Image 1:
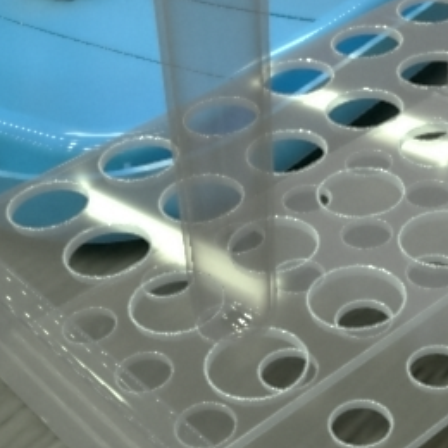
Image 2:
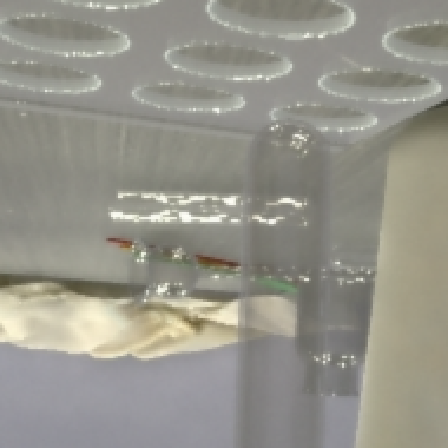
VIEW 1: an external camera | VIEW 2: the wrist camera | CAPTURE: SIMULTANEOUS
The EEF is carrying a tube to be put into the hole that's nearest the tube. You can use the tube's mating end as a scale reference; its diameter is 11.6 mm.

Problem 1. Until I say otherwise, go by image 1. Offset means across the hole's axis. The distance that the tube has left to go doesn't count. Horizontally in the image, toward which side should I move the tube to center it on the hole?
The right.
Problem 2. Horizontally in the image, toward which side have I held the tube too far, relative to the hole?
The left.
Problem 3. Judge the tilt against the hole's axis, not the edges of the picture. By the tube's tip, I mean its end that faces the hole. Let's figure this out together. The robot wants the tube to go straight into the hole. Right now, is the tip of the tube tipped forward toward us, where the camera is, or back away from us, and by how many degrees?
Forward toward us, 3 degrees.
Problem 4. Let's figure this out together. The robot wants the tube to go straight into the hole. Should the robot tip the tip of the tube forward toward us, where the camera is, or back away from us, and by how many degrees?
Back away from us, 3 degrees.
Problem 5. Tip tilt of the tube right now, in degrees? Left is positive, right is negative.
+4°
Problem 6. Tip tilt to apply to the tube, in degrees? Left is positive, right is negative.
-4°
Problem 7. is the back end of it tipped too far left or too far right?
right
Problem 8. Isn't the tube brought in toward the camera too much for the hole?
No
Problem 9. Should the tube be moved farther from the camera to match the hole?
No
